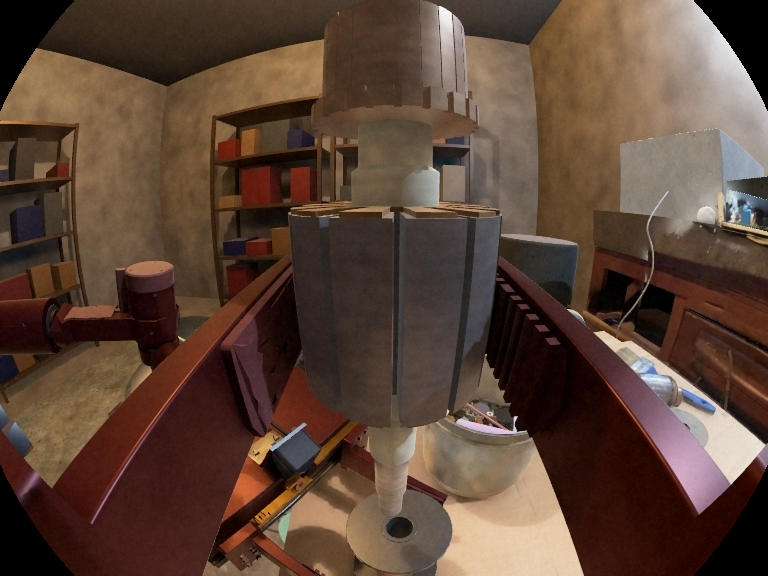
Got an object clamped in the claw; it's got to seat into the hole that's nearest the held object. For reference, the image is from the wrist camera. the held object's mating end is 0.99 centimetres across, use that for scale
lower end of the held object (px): (390, 507)
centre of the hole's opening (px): (399, 527)
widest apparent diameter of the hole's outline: 27 px
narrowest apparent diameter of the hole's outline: 21 px
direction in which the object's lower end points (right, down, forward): [0.00, 0.94, 0.33]
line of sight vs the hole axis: 27°
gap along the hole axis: 29.5 mm
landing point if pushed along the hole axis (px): (389, 534)
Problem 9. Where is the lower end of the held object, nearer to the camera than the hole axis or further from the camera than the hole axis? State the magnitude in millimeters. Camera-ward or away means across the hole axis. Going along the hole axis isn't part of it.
nearer, 5.1 mm
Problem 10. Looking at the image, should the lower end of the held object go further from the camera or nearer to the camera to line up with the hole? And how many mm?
further, 5.1 mm
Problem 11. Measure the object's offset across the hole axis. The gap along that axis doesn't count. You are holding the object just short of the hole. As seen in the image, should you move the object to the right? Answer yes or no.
Yes
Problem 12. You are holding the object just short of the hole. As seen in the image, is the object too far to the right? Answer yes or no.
No
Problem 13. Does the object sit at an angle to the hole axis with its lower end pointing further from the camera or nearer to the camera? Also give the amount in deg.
further, 4°
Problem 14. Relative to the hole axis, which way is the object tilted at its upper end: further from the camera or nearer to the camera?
nearer
